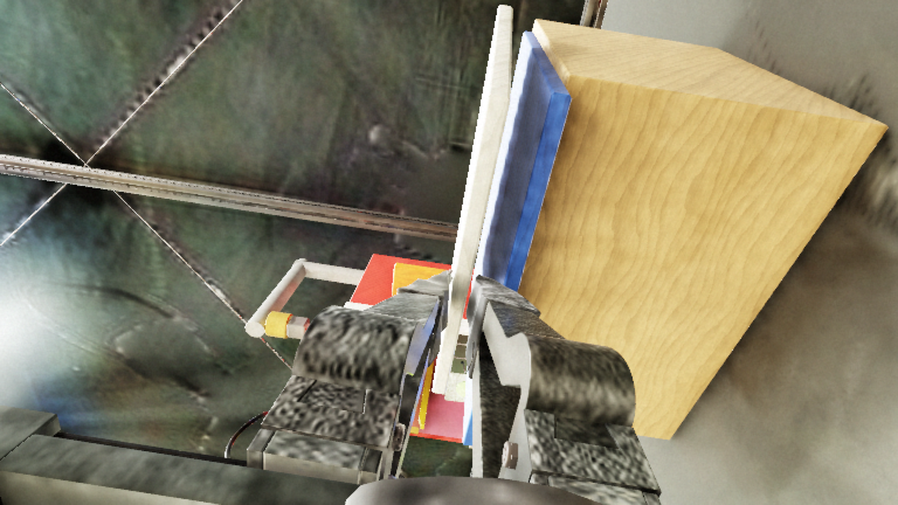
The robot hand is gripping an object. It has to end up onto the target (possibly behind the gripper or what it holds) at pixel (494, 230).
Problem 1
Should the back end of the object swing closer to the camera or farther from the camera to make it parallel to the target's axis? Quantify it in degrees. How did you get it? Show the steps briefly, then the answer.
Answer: If it were straight, the object would be seen about 87° from end-on
It's seen about 88° from end-on
Its back end leans 88 - 87 = 1° farther from the camera, so its leading end points closer to the camera
Answer: 1° closer
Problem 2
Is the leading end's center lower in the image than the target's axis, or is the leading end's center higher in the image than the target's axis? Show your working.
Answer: Leading end at (478, 207), target at (494, 230)
Gap along the axis ≈ 11.5 mm
Pushed straight on, it lands at (505, 211)
Its miss has a component of 19.8 px up in the image
Scale that way ≈ 2.19 px/mm
Offset = 19.8 / 2.19 = 9.0 mm
Answer: Higher
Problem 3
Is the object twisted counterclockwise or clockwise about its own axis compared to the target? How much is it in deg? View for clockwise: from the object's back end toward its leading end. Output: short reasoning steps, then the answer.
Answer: Across its leading end, its midline runs from (456, 312) to (512, 40)
Matched to the target, that would run from (454, 324) to (512, 35)
So it's rolled about 7° clockwise
Answer: 7° clockwise
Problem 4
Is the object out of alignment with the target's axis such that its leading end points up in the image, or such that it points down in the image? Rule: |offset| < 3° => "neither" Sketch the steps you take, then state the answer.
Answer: Leading end at (478, 207)
10 mm back along its center line: (454, 203)
If it were straight, that would be at (454, 203)
The difference has a component of 0.3 px up in the image
At about 2.39 px/mm, that's 0.3 / 2.39 = 0.1 mm
Its back end leans asin(0.1 / 10) = 1° that way, so its leading end points down in the image
Answer: neither
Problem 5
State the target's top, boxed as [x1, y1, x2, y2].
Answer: [461, 29, 552, 446]
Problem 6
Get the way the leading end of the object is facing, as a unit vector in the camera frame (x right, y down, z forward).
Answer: [0.99, 0.17, 0.00]
